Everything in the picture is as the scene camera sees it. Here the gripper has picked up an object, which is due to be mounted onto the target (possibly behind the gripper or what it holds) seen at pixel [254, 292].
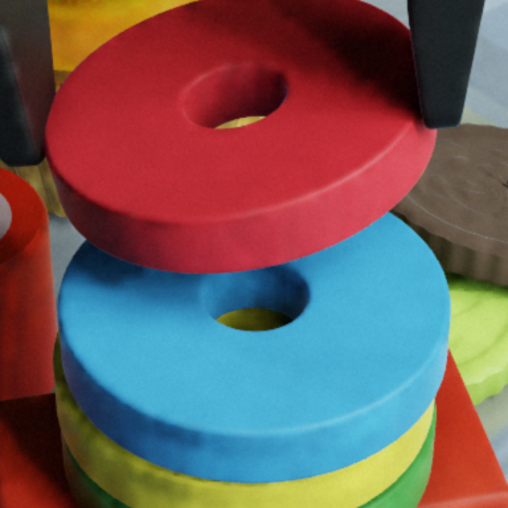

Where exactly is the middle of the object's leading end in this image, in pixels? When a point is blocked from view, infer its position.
[246, 149]
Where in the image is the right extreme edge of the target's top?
[452, 292]
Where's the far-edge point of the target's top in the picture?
[254, 172]
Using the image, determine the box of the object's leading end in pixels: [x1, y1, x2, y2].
[59, 41, 437, 276]
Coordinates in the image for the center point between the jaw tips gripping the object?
[251, 132]
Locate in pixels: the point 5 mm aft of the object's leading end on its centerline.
[238, 114]
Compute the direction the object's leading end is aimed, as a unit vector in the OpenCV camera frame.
[0.17, 0.77, 0.62]
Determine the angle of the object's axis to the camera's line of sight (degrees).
54 degrees
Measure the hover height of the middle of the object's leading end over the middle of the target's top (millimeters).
10 mm
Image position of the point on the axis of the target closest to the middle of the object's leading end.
[255, 226]
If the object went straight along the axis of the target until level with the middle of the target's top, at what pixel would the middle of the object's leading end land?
[246, 215]
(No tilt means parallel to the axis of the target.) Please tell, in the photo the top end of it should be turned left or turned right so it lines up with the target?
right
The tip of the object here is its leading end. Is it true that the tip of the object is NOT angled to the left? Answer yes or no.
yes
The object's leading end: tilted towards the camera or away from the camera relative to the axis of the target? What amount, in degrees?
0 degrees
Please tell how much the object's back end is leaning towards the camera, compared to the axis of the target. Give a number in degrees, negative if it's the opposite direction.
0
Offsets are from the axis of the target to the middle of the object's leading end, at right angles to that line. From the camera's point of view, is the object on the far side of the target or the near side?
The far side
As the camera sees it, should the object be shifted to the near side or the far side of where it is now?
the near side
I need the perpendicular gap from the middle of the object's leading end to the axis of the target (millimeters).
14 mm
